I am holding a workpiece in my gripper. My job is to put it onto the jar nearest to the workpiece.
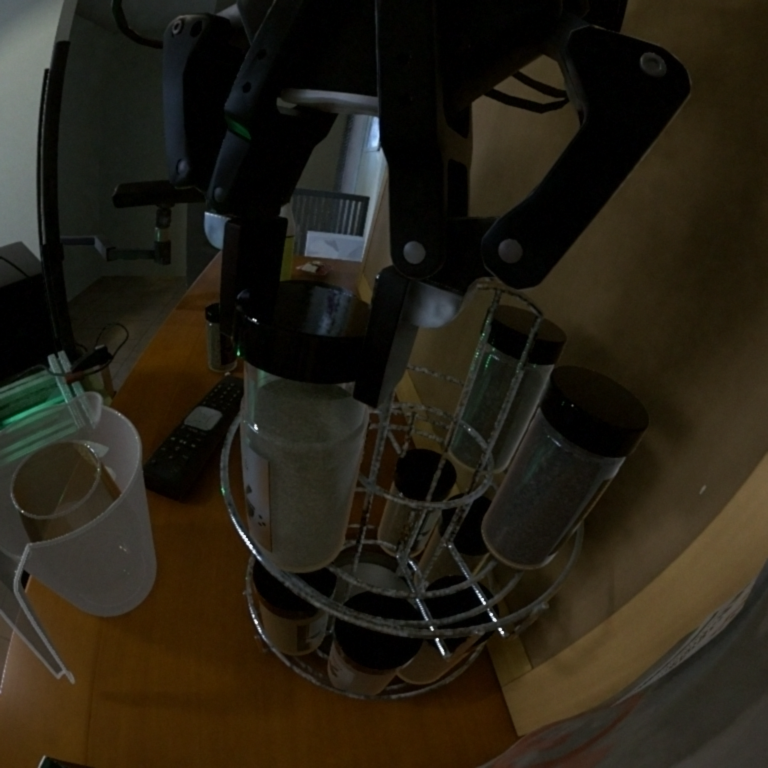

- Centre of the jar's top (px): (305, 402)
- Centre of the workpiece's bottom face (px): (306, 345)
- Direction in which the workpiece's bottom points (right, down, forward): [-0.24, 0.86, 0.45]
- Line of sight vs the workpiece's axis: 66.0°
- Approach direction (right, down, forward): [-0.18, 0.84, 0.52]
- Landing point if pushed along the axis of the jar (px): (302, 398)
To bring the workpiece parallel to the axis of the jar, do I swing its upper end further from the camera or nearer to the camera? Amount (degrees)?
3.3° nearer
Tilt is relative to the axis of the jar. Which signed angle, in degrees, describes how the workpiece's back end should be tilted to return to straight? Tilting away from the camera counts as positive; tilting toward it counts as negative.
-3.3°
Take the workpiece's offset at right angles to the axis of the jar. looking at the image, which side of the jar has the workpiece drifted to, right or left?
left
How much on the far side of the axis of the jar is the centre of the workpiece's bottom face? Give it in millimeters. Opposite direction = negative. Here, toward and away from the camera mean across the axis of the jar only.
1.9
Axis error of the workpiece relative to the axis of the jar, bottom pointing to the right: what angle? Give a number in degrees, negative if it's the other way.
-4.3
